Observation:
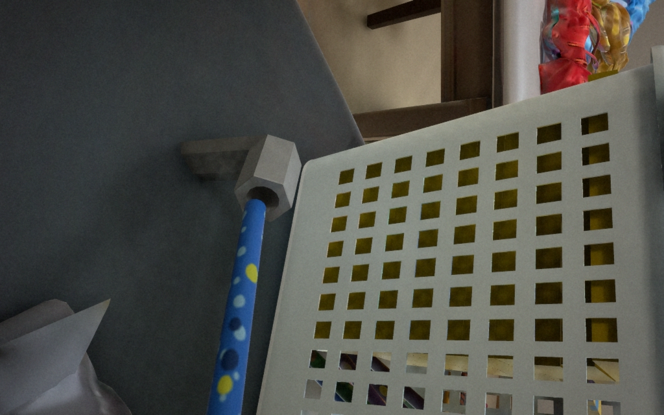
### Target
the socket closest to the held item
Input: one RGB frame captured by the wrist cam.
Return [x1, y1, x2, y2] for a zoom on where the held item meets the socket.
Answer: [210, 150, 330, 270]
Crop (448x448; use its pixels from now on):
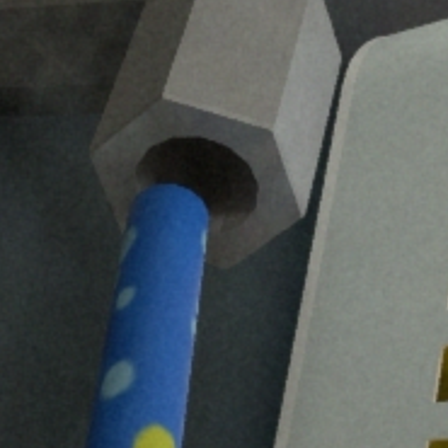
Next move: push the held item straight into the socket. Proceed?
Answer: Not yet. Tilt the held item's tail end 5° left and 8° away from the camera, pivoting on its leading end. Move the held item 1.5 mm right and 2.0 mm toward the camera. Then slide it straight in.
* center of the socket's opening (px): (196, 186)
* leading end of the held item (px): (168, 217)
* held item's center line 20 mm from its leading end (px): (147, 355)
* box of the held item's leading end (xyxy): [128, 183, 209, 250]
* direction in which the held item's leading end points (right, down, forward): [-0.04, -0.53, 0.84]
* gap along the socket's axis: 2.7 mm
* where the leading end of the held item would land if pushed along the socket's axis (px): (174, 198)
